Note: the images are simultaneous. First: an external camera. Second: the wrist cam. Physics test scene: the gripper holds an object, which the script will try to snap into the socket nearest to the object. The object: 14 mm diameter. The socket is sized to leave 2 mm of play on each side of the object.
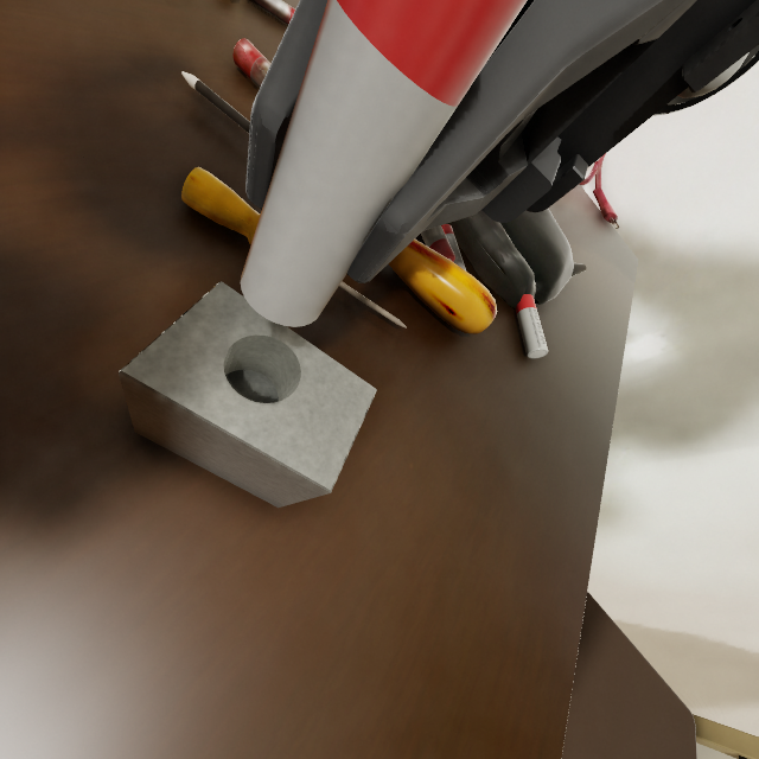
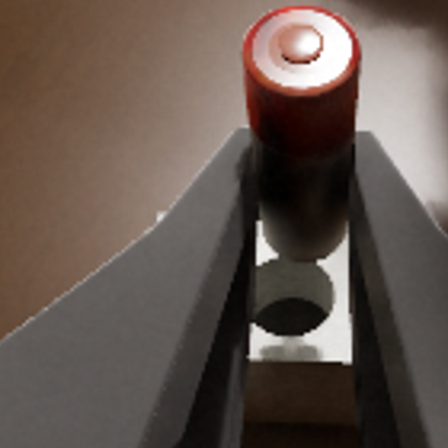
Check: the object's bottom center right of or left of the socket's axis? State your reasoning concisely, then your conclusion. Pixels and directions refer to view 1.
Bottom at (282, 295), socket at (264, 367)
Gap along the axis ≈ 27.2 mm
Pushed straight in, it lands at (250, 361)
Its miss has a component of 15.4 px left
Scale that way ≈ 4.41 px/mm
Offset = 15.4 / 4.41 = 3.5 mm
Answer: Left
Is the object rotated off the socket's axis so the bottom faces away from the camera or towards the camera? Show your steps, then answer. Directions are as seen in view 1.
If it were straight, the object would be seen about 40° from end-on
It's seen about 45° from end-on
Its top leans 45 - 40 = 5° away from the camera, so its bottom points towards the camera
Answer: Towards
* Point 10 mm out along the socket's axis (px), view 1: (275, 349)
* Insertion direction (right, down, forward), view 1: [-0.51, 0.38, 0.77]
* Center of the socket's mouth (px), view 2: (288, 295)
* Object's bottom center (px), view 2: (304, 226)
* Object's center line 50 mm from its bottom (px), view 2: (301, 42)
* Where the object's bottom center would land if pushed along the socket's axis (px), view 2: (306, 292)
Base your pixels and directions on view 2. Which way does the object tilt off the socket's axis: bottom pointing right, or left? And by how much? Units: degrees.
0 degrees
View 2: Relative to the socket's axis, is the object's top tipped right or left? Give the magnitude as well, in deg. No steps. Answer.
0 degrees
